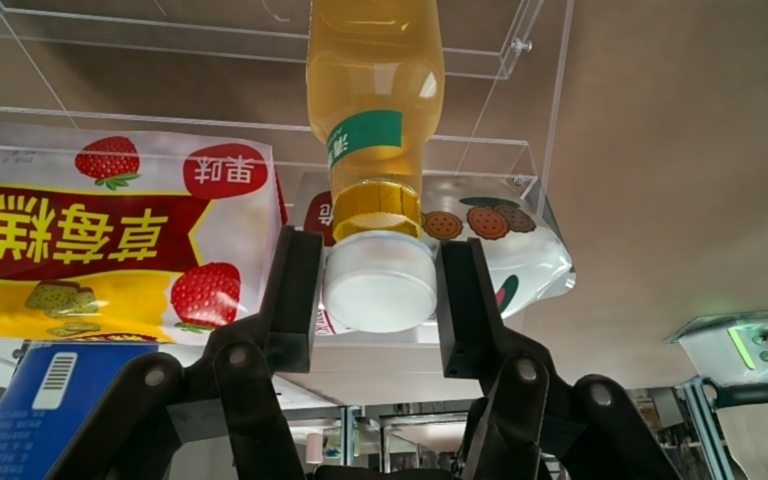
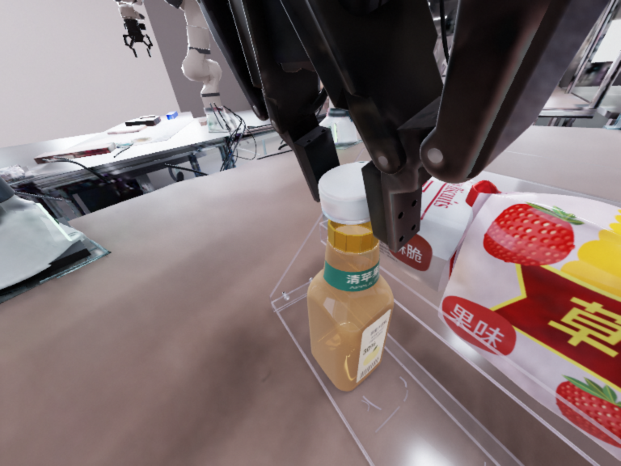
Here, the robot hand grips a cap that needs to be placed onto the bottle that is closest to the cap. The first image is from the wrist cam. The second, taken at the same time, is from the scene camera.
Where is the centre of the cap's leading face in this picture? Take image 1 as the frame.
(380,265)

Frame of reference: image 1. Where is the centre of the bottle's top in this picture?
(377,235)

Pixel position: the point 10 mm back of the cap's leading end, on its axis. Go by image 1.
(380,288)

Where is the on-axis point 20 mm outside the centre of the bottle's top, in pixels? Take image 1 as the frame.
(378,285)

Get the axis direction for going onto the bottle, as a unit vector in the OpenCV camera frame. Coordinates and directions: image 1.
[-0.03, -0.88, 0.48]

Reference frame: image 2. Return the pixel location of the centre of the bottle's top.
(353,221)

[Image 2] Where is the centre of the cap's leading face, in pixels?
(353,203)

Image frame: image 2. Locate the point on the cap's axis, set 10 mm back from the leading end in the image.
(352,189)

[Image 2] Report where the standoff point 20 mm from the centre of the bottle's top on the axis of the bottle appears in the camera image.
(355,191)

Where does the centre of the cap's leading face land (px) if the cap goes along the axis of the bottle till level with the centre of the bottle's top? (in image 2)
(352,220)

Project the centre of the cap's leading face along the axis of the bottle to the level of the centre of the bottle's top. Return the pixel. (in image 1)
(379,235)

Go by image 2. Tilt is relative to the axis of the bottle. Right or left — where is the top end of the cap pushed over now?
It is pushed over to the left.

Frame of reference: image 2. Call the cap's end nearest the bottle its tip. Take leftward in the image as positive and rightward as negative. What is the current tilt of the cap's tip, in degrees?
-6°

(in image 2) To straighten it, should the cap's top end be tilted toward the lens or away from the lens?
Away from the lens, 10 degrees.

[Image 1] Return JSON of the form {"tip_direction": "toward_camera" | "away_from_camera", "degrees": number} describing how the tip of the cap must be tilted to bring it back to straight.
{"tip_direction": "toward_camera", "degrees": 12}
